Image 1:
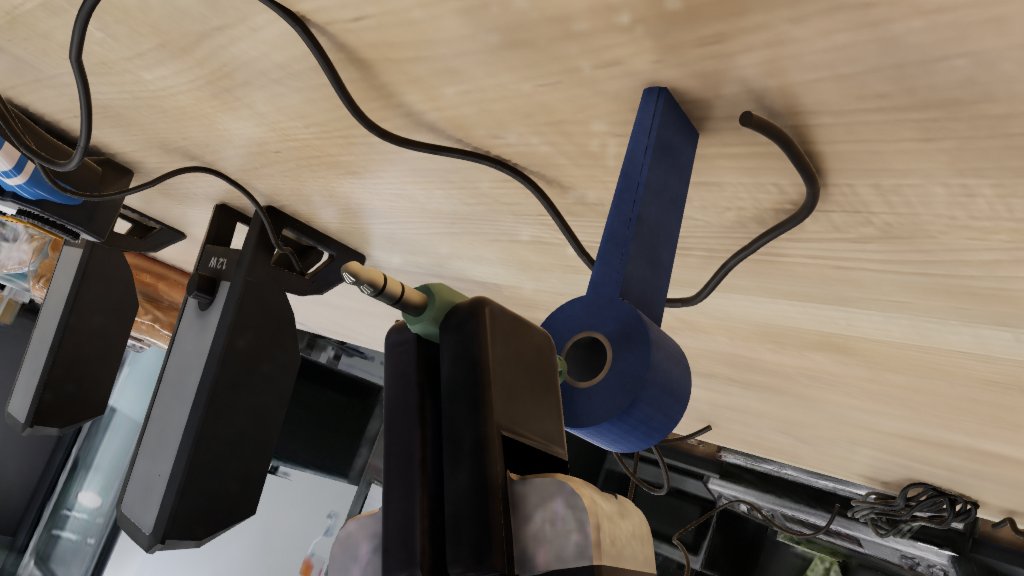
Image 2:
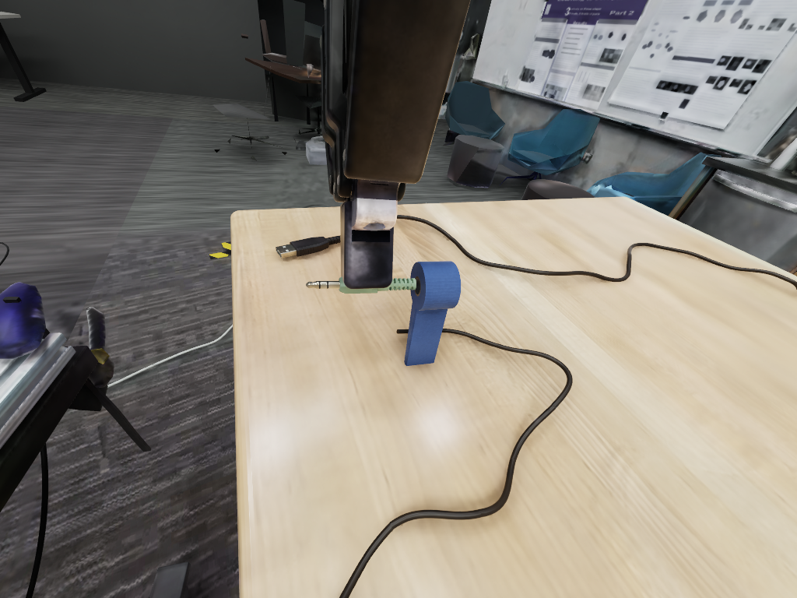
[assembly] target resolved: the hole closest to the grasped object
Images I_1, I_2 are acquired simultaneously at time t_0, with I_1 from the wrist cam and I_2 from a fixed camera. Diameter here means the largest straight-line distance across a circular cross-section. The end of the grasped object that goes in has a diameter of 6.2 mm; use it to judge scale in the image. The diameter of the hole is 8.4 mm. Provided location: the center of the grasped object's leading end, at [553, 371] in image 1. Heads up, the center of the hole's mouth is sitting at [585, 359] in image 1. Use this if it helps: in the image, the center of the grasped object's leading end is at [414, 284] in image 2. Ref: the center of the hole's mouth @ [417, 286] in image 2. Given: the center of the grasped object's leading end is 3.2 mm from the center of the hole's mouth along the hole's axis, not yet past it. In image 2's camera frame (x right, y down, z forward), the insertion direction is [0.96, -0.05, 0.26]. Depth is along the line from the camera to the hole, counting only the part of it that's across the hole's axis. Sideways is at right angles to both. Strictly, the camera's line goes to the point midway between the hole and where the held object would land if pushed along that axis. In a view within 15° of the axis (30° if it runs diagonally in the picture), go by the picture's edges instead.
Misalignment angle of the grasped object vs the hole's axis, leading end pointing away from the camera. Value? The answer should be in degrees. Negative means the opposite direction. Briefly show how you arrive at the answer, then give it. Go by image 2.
If it were straight, the grasped object would be seen about 72° from end-on
It's seen about 70° from end-on
Its rear end leans 72 - 70 = 2° closer to the camera, so its leading end points farther from the camera
Answer: +2
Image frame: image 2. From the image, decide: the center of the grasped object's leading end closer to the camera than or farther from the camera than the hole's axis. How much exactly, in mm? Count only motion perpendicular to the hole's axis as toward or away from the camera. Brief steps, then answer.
Image 2: leading end at [414, 284], hole at [417, 286]
Image 1: leading end at [553, 371], hole at [585, 359]
Let g be the gap along the axis, d the offset away from image 2's camera, and s the offset downward in image 2
s ≈ -1.1 mm
In image 2 it looks 1.3 mm out along the axis: 0.95 g + 0.32 d = 1.3
In image 1 it looks 4.8 mm across the axis (down is positive): -0.81 d - 0.58 s = 4.8
Solving: g = 3.1 mm, d = -5.1 mm
Answer: closer, 5.1 mm
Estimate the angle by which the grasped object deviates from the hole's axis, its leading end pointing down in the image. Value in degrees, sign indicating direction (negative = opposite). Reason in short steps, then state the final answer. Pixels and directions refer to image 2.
Leading end at [414, 284]
50 mm back along its center line: [308, 284]
If it were straight, that would be at [308, 288]
The difference has a component of 3.3 px up in the image
At about 2.25 px/mm, that's 3.3 / 2.25 = 1.5 mm
Its rear end leans asin(1.5 / 50) = 2° that way, so its leading end points down in the image
Answer: +2
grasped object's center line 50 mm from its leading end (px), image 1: [349, 271]
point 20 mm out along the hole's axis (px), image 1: [525, 320]
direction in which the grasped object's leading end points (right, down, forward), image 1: [0.55, 0.33, 0.77]
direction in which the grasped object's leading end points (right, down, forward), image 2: [0.95, -0.02, 0.30]
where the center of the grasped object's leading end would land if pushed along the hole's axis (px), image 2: [420, 283]
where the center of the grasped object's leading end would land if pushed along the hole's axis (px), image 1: [562, 376]
